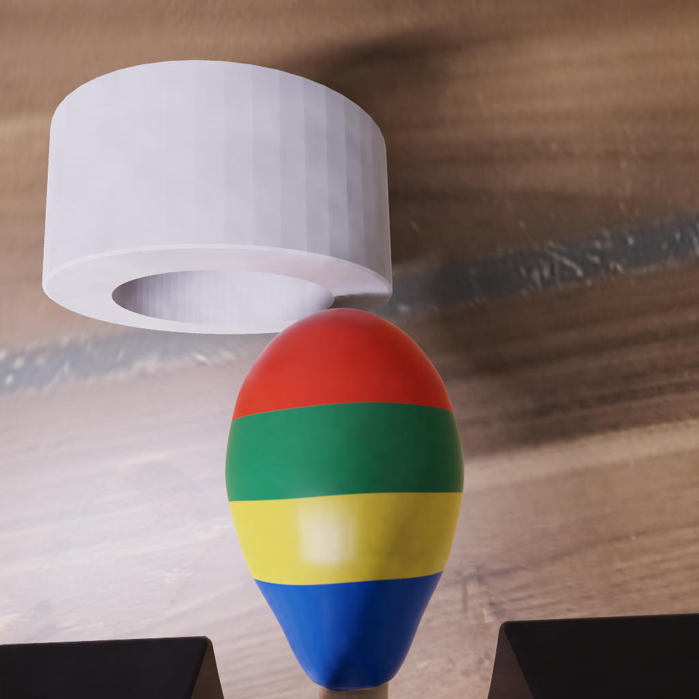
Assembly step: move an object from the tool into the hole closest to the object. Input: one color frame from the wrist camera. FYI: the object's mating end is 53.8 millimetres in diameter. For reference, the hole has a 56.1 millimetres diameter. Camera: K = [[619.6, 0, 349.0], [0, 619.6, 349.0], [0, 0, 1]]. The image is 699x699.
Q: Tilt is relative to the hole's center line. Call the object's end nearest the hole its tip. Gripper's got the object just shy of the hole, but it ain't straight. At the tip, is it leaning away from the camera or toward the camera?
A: Away

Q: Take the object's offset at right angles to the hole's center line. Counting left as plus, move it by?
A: 29.0 mm

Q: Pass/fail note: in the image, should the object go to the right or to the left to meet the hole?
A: To the left

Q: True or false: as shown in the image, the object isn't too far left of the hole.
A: True
